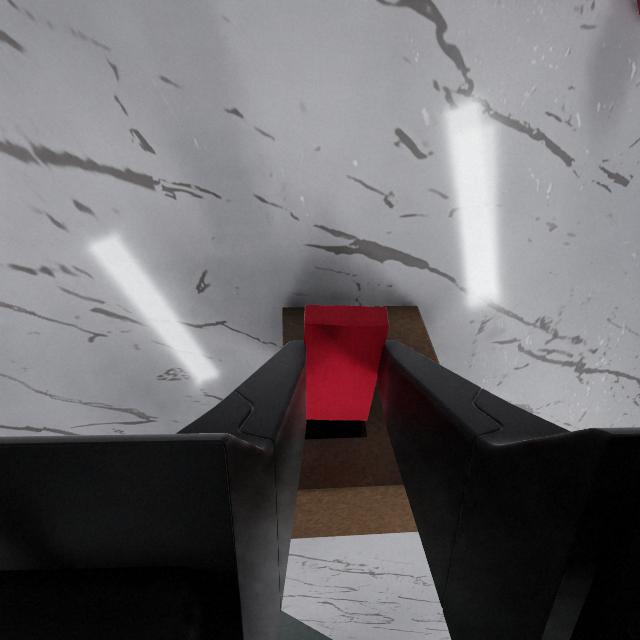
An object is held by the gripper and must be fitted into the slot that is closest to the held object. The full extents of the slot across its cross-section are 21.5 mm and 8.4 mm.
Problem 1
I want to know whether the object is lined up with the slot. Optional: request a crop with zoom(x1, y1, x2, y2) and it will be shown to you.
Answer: zoom(180, 200, 460, 480)
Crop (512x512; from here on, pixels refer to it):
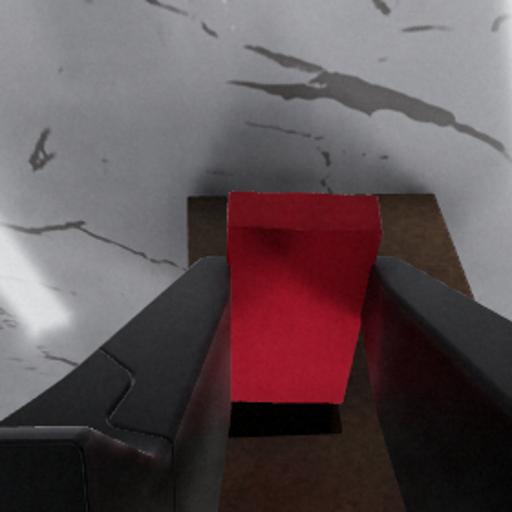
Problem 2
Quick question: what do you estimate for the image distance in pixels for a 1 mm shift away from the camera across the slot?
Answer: 4.6
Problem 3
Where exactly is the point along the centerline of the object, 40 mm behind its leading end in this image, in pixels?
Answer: (302, 229)
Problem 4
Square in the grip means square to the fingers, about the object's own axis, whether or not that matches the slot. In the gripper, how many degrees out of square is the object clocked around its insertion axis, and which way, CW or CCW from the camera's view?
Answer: 2° CW
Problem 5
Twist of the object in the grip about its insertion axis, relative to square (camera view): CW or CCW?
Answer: CW
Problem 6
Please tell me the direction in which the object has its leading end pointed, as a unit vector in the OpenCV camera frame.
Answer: [-0.04, 0.67, 0.74]
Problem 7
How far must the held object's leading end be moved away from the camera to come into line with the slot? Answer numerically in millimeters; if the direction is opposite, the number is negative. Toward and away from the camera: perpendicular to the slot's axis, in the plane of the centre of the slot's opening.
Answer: 2.3
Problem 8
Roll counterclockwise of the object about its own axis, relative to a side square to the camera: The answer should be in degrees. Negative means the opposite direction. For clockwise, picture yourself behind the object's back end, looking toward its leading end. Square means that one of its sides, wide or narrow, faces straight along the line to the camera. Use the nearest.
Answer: 7
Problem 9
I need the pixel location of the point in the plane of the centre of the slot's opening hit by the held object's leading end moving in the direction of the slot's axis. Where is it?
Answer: (279, 426)
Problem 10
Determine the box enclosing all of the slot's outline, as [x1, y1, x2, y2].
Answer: [219, 394, 343, 438]
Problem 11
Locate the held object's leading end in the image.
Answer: (283, 386)
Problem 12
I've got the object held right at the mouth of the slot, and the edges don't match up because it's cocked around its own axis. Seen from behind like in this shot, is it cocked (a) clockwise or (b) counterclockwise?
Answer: a
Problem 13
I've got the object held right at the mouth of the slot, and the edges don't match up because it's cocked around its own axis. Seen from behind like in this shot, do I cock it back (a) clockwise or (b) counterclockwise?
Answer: b
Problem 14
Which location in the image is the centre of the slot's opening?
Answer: (280, 415)
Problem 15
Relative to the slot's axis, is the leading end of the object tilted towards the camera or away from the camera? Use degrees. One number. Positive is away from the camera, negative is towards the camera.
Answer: 7
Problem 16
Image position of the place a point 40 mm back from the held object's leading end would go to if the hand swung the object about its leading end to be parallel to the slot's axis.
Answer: (302, 202)
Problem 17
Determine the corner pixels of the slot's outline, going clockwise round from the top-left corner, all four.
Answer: (219, 398), (336, 394), (343, 433), (221, 438)
